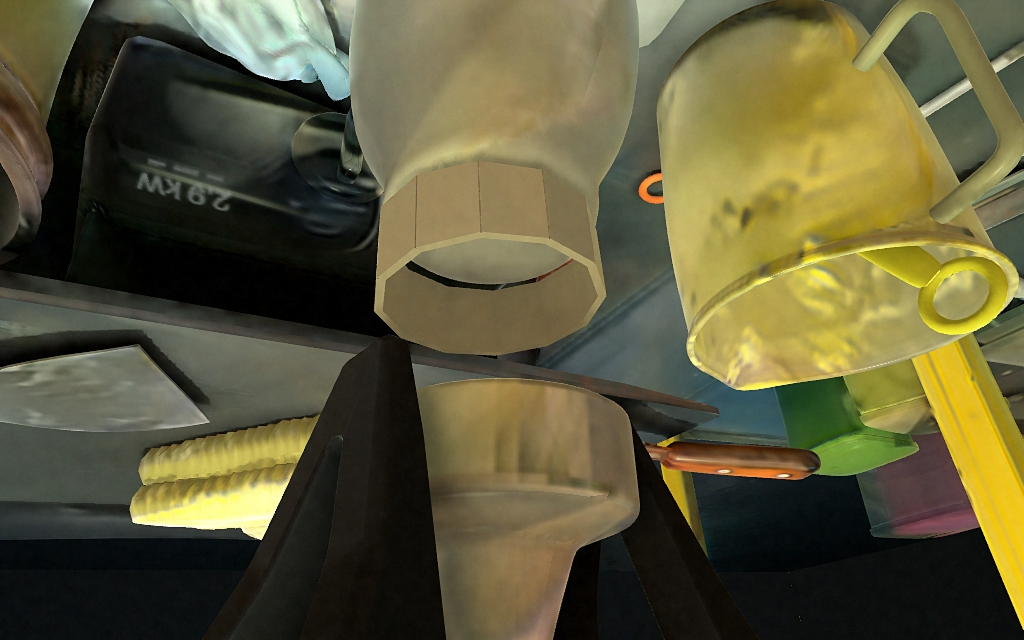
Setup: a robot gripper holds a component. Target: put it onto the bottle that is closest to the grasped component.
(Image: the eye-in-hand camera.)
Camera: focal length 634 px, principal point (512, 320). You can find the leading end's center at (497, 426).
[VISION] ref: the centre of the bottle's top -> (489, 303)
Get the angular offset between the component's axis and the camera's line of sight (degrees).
68°

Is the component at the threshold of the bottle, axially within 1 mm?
no

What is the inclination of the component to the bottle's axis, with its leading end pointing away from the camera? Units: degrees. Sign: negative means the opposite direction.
1

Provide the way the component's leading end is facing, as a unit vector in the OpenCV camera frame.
[-0.06, -0.86, 0.51]

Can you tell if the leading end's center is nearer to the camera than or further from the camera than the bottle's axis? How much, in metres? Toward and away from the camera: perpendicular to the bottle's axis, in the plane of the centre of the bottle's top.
further, 0.0101 m

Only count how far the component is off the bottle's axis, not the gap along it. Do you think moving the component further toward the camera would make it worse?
No

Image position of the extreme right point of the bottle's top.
(604, 298)

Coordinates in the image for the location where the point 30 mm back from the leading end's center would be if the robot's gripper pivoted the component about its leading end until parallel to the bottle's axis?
(507, 622)

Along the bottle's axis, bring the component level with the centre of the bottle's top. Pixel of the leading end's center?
(492, 332)

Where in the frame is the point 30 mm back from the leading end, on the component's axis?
(507, 622)

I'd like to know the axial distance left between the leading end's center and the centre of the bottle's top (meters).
0.0181 m
